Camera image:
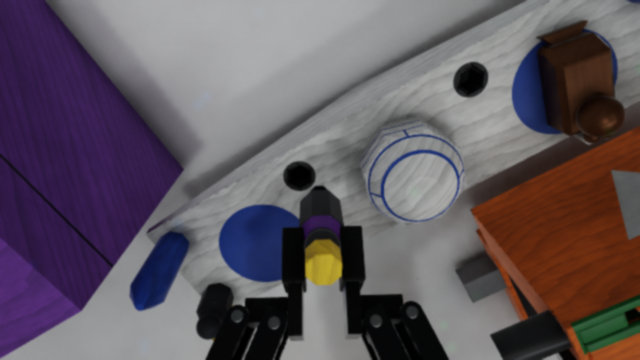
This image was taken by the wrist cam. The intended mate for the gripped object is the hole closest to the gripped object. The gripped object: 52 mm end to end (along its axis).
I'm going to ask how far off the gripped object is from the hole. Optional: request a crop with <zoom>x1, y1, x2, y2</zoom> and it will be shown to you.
<zoom>260, 130, 380, 250</zoom>
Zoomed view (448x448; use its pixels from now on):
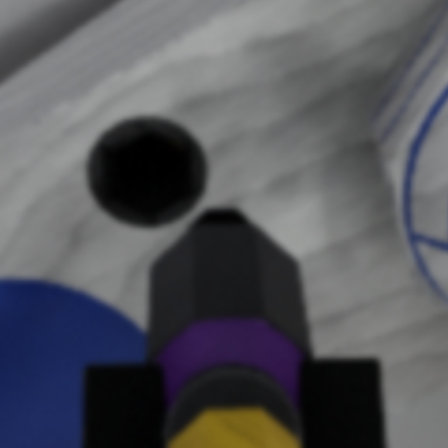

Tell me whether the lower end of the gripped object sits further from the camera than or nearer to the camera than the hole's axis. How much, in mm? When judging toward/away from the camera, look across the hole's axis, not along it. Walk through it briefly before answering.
Leading end at (221, 231), hole at (147, 172)
Gap along the axis ≈ 20.4 mm
Pushed straight in, it lands at (216, 155)
Its miss has a component of 15.9 px nearer to the camera
Scale that way ≈ 7.98 px/mm
Offset = 15.9 / 7.98 = 2.0 mm
=> Nearer, 2.0 mm

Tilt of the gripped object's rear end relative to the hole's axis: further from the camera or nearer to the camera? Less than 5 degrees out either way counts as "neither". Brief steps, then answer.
Leading end at (221, 231)
30 mm back along its center line: (229, 375)
If it were straight, that would be at (231, 380)
The difference has a component of 5.0 px nearer to the camera
At about 10.16 px/mm, that's 5.0 / 10.16 = 0.5 mm
Its rear end leans asin(0.5 / 30) = 1° that way, so its leading end points further from the camera
=> neither
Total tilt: 1 degree
